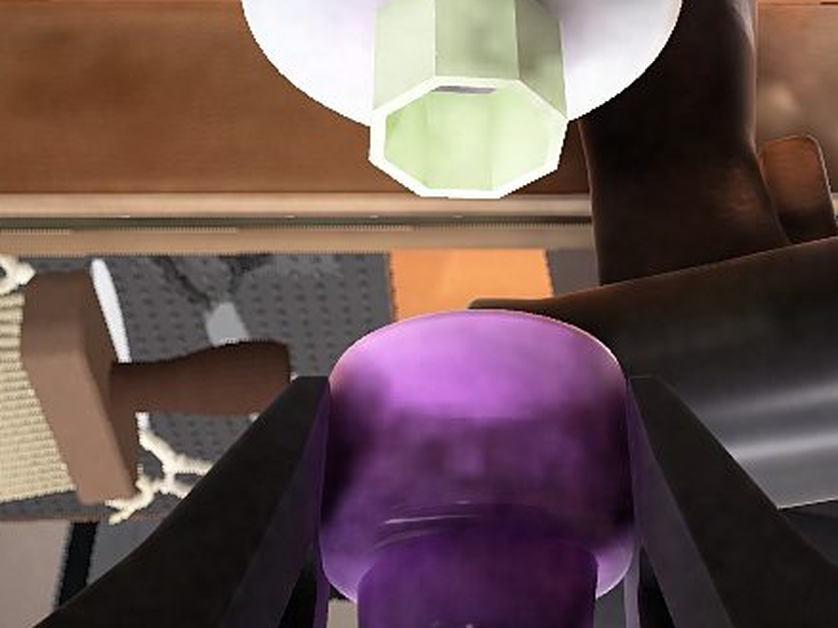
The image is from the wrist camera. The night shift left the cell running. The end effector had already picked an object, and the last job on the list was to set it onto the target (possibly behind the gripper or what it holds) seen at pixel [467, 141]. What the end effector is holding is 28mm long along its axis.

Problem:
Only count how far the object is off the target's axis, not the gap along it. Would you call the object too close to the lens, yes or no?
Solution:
Yes
